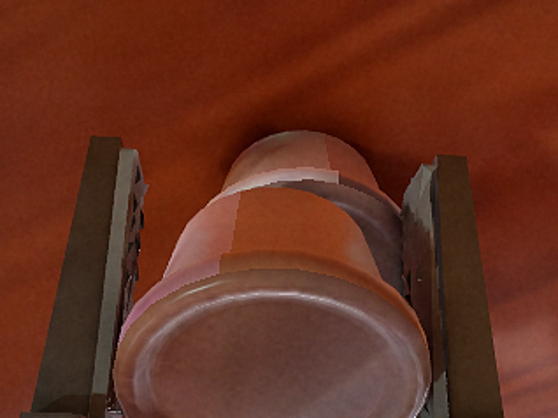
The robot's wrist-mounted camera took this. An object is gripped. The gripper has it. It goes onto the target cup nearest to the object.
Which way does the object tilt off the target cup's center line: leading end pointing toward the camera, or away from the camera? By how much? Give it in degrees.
away, 1°
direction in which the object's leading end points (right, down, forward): [0.00, -0.61, 0.79]
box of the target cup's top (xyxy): [183, 183, 420, 359]

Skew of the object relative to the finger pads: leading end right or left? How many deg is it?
0°
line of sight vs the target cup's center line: 43°
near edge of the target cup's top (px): (303, 182)
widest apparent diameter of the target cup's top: 237 px
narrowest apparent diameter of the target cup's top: 175 px
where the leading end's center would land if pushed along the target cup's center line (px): (273, 229)

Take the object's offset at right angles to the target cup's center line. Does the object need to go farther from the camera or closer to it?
Farther from the camera, by 11 mm.

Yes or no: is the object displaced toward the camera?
Yes
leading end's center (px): (272, 262)
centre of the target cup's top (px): (301, 279)
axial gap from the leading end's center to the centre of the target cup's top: 8 mm
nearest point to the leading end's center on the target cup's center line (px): (301, 313)
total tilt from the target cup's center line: 1°
